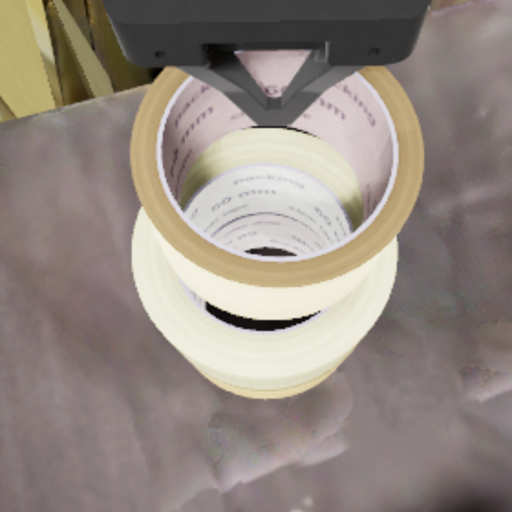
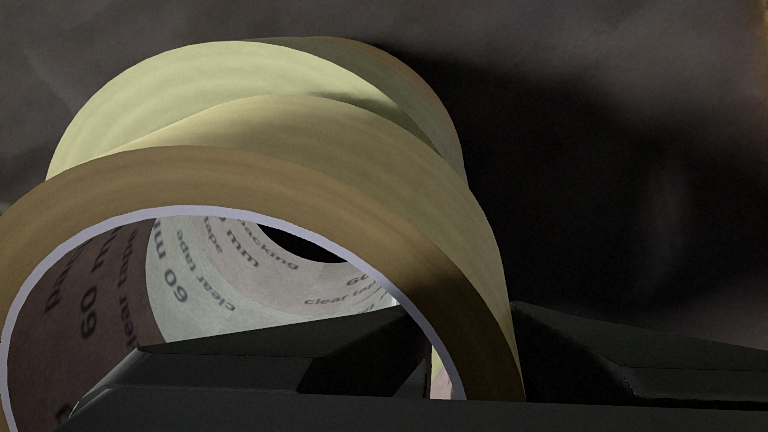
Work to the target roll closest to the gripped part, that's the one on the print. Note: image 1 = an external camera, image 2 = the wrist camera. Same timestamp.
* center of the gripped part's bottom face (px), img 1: (271,206)
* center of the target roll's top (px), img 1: (263,245)
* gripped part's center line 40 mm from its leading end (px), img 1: (276,156)
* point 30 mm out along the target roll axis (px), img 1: (262,215)
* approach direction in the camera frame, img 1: [0.03, 0.24, 0.97]
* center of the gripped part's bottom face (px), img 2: (299,298)
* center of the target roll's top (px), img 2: (251,274)
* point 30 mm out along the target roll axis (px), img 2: (203,333)
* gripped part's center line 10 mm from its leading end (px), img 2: (287,320)
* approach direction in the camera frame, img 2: [0.11, -0.31, 0.95]
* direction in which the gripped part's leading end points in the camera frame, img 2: [0.12, -0.35, 0.93]
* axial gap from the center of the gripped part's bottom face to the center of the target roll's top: 7.7 mm
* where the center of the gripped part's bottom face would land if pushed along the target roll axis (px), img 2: (306,285)
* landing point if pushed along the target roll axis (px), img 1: (271,214)
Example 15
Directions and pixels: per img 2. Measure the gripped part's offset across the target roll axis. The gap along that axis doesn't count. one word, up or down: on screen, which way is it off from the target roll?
down
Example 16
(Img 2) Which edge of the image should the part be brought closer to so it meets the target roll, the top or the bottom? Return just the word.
top
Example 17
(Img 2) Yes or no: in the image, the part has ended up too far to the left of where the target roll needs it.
No
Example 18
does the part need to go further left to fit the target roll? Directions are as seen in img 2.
yes
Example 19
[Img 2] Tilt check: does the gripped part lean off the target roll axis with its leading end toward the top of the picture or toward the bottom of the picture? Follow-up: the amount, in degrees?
up, 2.4°
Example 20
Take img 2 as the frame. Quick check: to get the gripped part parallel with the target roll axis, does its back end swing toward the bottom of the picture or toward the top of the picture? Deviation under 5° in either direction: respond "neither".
neither
